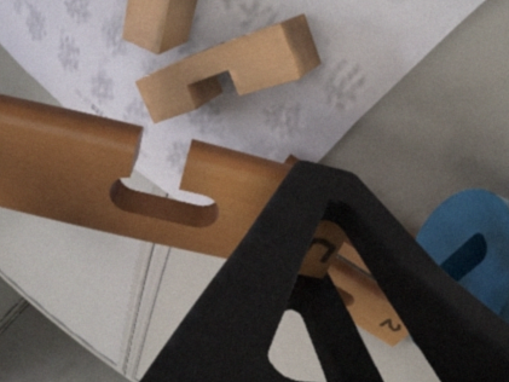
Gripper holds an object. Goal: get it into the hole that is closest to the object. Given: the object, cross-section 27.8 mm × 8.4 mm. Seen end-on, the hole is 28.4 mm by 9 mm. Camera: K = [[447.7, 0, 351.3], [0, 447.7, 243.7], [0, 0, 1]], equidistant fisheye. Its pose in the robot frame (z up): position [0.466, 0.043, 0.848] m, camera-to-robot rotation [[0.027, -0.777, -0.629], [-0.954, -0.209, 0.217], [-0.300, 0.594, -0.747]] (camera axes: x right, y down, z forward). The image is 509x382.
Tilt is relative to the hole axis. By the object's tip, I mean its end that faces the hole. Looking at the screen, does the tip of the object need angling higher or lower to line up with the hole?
Lower
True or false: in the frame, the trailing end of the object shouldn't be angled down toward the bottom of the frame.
True
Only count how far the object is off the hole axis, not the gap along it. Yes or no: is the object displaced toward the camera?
No
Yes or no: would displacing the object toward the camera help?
Yes
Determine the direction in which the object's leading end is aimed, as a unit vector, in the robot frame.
[-0.39, -0.81, -0.44]
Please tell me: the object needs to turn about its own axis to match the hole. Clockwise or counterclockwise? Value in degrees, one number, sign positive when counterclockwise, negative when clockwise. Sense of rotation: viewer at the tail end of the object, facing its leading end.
-11
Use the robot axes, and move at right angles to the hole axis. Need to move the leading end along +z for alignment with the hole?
yes
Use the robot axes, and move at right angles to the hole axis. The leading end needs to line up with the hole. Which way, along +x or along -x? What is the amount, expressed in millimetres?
+x, 2.1 mm
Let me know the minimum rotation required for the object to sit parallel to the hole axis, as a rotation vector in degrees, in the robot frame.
[-1, 2, -3]
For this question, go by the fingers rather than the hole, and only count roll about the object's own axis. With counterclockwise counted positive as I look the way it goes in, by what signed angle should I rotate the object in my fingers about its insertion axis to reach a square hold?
-7°
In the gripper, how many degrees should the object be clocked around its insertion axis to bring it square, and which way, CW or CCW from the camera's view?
7° CW
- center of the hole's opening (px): [451, 270]
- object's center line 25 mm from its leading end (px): [242, 210]
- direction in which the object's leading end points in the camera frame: [0.89, 0.21, 0.40]
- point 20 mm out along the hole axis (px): [391, 251]
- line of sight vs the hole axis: 52°
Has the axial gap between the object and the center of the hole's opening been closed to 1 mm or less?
no
